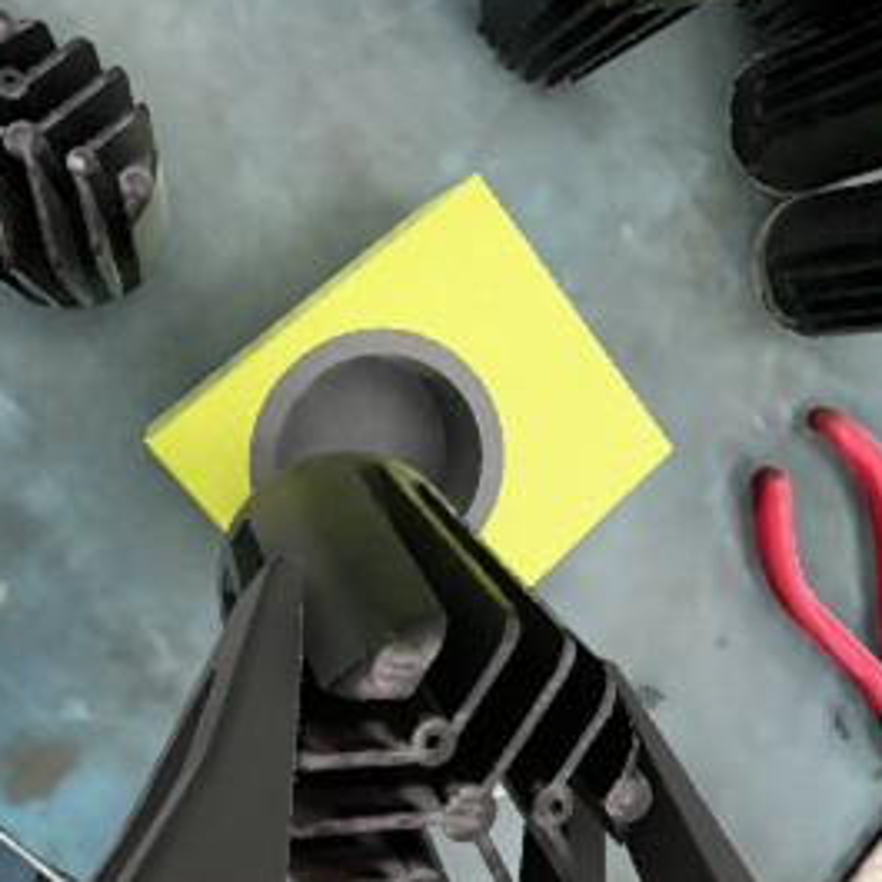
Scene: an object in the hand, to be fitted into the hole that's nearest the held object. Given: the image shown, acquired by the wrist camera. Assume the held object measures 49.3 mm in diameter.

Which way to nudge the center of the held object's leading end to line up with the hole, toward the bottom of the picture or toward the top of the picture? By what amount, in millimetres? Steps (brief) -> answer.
Leading end at (342, 572), hole at (382, 460)
Gap along the axis ≈ 25.8 mm
Pushed straight in, it lands at (318, 544)
Its miss has a component of 80.3 px toward the bottom of the picture
Scale that way ≈ 4.28 px/mm
Offset = 80.3 / 4.28 = 18.8 mm
Answer: 18.8 mm up
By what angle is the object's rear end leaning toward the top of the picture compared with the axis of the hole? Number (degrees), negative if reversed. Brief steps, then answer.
Leading end at (342, 572)
50 mm back along its center line: (409, 698)
If it were straight, that would be at (422, 662)
The difference has a component of 34.6 px toward the bottom of the picture
At about 7.14 px/mm, that's 34.6 / 7.14 = 4.8 mm
Its rear end leans asin(4.8 / 50) = 6° that way, so its leading end points toward the top of the picture
Answer: -6
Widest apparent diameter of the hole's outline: 215 px
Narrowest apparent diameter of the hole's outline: 204 px
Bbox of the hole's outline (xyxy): [275, 353, 482, 567]
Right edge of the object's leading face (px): (460, 565)
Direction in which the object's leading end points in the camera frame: [-0.24, -0.13, 0.96]
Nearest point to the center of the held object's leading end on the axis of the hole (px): (416, 475)
